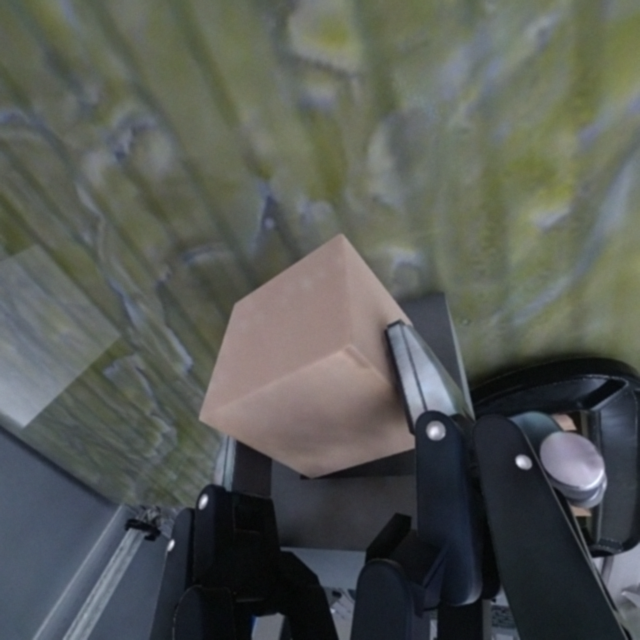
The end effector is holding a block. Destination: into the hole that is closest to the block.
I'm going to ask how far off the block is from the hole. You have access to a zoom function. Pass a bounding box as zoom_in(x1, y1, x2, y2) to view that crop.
zoom_in(220, 230, 600, 610)
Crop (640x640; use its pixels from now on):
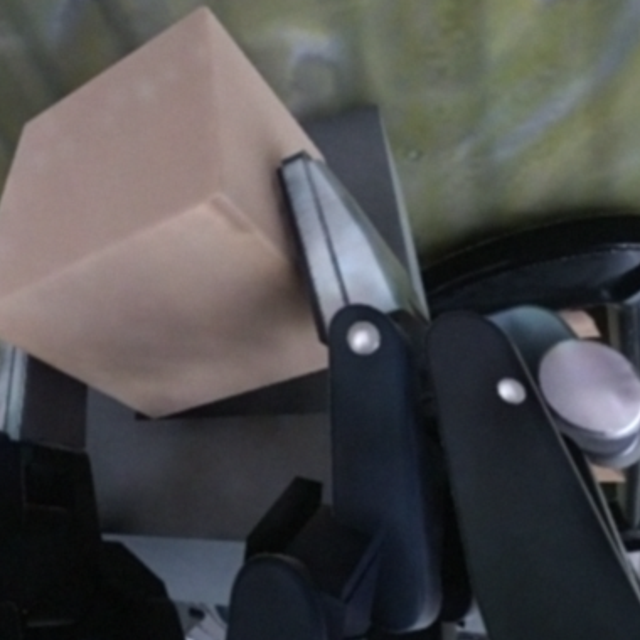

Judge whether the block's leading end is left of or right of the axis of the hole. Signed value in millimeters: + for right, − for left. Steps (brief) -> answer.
Leading end at [244, 280], hole at [252, 312]
Gap along the axis ≈ 14.9 mm
Pushed straight in, it lands at [262, 314]
Its miss has a component of 8.1 px right
Scale that way ≈ 3.48 px/mm
Offset = 8.1 / 3.48 = 2.3 mm
Final answer: 2.3

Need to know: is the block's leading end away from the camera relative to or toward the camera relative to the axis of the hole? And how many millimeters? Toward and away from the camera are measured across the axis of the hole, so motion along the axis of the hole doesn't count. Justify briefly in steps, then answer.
Leading end at [244, 280], hole at [252, 312]
Gap along the axis ≈ 14.9 mm
Pushed straight in, it lands at [262, 314]
Its miss has a component of 6.6 px toward the camera
Scale that way ≈ 2.73 px/mm
Offset = 6.6 / 2.73 = 2.4 mm
Final answer: Toward, 2.4 mm

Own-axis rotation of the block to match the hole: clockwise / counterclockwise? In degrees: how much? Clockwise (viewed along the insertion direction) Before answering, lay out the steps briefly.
Across its leading end, its midline runs from [156, 315] to [348, 239]
Matched to the hole, that would run from [156, 305] to [351, 250]
So it's rolled about 6° counterclockwise
Final answer: Clockwise, 6 deg

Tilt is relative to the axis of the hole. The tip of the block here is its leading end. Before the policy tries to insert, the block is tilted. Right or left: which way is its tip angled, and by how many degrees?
Right, 14 degrees

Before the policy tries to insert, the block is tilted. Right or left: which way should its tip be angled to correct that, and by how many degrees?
Left, 14 degrees

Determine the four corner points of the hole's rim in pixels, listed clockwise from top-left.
[174, 250], [354, 218], [375, 411], [133, 420]

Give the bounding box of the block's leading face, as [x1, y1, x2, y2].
[152, 156, 381, 420]

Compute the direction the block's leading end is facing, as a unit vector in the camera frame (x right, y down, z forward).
[0.60, 0.59, 0.54]

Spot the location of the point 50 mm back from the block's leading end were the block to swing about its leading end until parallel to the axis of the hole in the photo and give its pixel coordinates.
[166, 138]

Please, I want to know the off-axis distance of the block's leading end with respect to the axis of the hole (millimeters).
3.4 mm
